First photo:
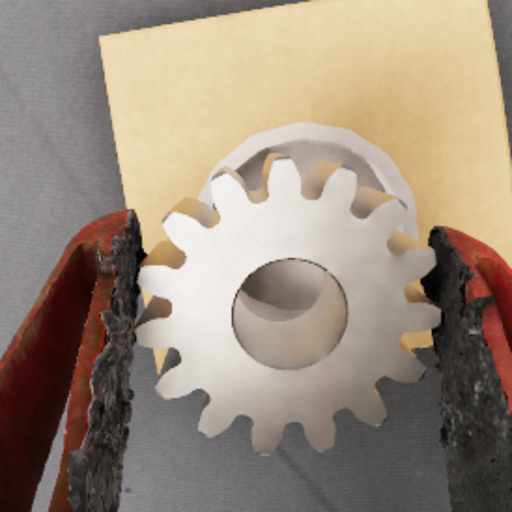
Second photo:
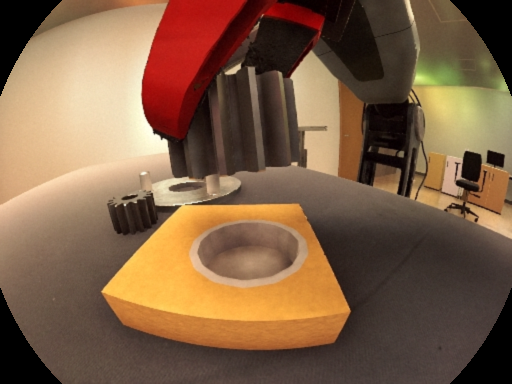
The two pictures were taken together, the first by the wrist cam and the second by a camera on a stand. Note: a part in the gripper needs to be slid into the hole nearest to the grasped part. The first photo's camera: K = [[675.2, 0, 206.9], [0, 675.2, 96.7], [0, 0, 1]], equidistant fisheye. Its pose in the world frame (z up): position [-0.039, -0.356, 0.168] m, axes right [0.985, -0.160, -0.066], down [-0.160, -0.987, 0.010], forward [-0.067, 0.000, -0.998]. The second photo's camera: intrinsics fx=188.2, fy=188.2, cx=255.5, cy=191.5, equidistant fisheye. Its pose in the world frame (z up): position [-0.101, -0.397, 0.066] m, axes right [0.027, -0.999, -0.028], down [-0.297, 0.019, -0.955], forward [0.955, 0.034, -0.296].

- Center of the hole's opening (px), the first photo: x=306, y=238
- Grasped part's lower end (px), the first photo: x=279, y=278
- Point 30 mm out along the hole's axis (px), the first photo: x=319, y=274
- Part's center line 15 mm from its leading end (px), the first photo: x=285, y=298
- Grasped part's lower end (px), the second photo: x=236, y=164
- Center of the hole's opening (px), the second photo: x=248, y=244
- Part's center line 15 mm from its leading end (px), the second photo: x=231, y=120
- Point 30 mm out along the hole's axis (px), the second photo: x=244, y=176
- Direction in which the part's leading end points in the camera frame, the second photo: [0.10, 0.96, 0.26]
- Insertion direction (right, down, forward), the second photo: [0.03, 0.95, 0.30]
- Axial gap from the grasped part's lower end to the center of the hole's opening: 35.7 mm
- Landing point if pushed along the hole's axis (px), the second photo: x=242, y=254
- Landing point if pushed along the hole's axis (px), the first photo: x=273, y=234

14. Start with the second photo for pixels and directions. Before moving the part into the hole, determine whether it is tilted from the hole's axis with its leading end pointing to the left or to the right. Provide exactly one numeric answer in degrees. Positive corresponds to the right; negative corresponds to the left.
4

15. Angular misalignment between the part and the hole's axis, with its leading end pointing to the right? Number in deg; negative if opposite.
4

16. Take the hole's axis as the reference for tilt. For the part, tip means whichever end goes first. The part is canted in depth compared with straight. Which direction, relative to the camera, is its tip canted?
Toward the camera

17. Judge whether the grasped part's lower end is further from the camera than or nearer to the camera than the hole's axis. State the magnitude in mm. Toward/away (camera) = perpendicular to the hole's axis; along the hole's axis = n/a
6.8 mm nearer

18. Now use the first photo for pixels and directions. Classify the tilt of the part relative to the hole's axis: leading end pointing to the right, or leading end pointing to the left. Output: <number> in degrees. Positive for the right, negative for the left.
-1
